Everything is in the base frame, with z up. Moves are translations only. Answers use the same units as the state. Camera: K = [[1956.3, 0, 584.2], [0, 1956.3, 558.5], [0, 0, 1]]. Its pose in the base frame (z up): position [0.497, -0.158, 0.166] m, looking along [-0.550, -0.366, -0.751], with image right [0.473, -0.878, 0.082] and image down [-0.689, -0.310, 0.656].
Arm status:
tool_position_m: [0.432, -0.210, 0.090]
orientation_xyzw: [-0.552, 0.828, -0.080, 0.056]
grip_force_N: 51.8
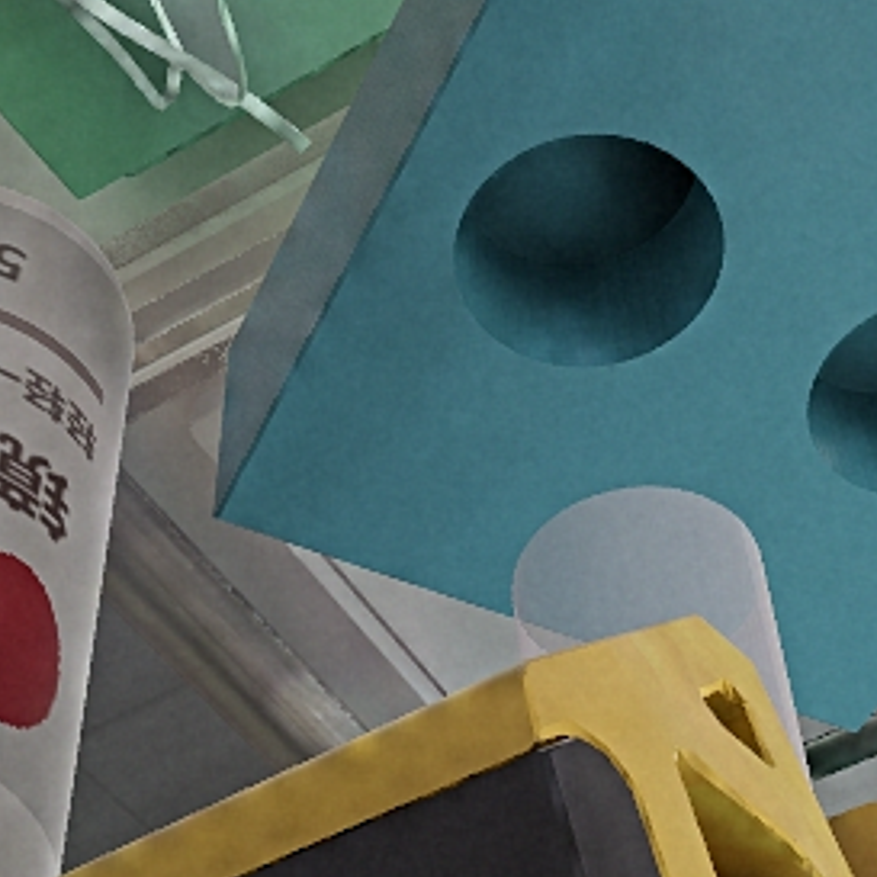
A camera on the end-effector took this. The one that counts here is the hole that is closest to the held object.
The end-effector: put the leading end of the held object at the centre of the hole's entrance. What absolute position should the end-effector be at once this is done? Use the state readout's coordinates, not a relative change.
[0.436, -0.208, 0.057]
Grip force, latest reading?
51.8 N
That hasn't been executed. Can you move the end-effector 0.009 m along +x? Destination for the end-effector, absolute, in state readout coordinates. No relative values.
[0.441, -0.210, 0.090]
